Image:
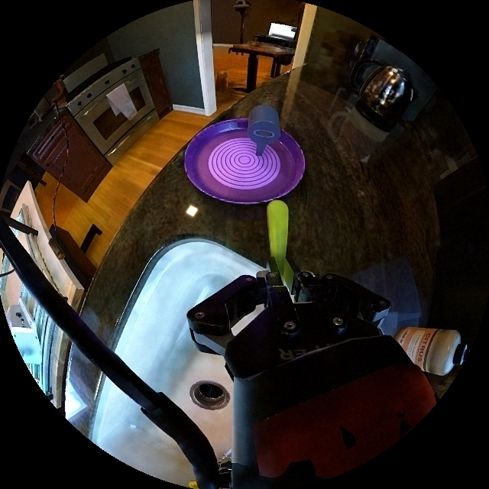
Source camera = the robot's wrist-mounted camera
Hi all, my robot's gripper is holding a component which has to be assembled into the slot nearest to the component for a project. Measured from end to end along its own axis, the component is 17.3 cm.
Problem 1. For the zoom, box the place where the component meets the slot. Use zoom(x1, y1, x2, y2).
zoom(200, 110, 380, 290)
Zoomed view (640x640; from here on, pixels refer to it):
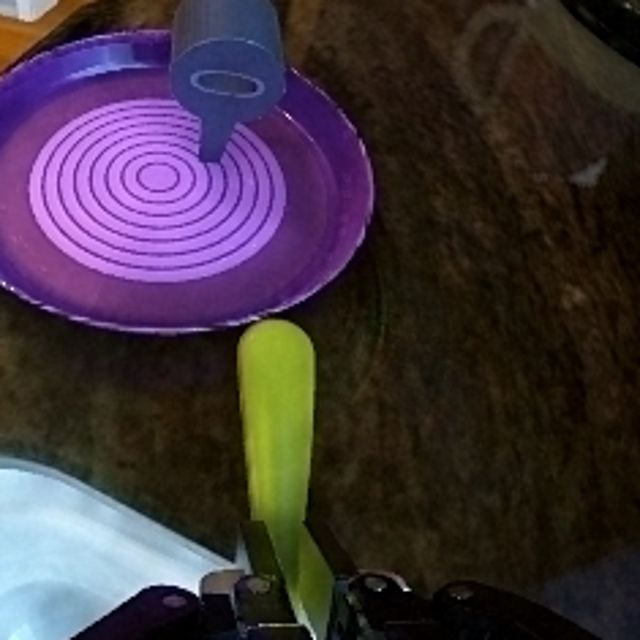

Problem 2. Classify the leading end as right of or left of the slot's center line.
Right

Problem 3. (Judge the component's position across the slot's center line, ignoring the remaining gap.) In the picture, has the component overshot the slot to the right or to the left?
It has overshot to the right.
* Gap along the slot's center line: 113.1 mm
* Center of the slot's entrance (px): (227, 83)
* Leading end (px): (275, 319)

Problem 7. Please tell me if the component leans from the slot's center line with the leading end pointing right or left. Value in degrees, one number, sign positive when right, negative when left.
-1

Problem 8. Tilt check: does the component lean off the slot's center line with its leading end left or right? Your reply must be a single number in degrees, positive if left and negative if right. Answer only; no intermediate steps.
1
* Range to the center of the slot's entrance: 26.0 cm

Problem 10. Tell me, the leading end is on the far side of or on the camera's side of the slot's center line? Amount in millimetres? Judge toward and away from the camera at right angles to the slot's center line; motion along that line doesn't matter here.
Camera's side, 0.1 mm
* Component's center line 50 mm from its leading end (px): (277, 488)

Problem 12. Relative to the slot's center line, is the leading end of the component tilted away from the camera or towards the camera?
Towards

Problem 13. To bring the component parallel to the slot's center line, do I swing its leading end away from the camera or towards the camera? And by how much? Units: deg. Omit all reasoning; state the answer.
Away, 14°
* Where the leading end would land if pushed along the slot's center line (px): (262, 82)
